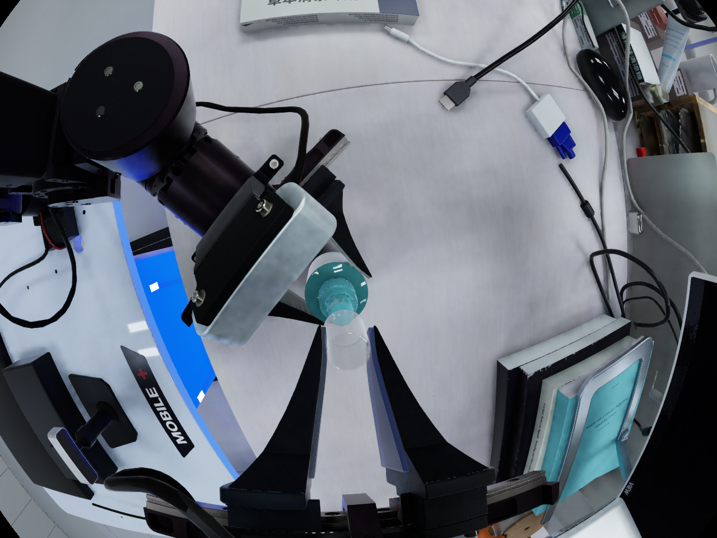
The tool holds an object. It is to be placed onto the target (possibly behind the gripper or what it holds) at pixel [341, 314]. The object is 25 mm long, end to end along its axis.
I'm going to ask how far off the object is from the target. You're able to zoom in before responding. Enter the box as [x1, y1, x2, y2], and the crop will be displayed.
[280, 290, 380, 390]
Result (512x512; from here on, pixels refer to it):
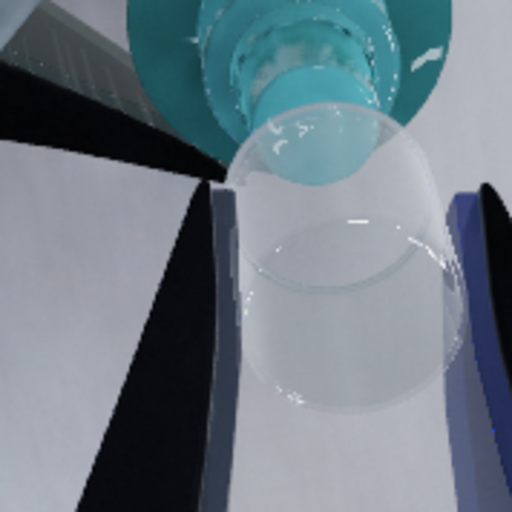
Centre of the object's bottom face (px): [329, 199]
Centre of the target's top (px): [315, 127]
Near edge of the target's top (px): [303, 66]
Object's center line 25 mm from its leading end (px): [354, 320]
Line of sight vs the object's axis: 24°
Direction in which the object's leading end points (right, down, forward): [-0.13, -0.22, 0.97]
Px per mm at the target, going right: 9.0
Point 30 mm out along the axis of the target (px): [336, 231]
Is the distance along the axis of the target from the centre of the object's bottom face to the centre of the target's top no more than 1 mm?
No
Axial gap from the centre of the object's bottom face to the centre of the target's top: 22.8 mm
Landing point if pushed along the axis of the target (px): [314, 124]
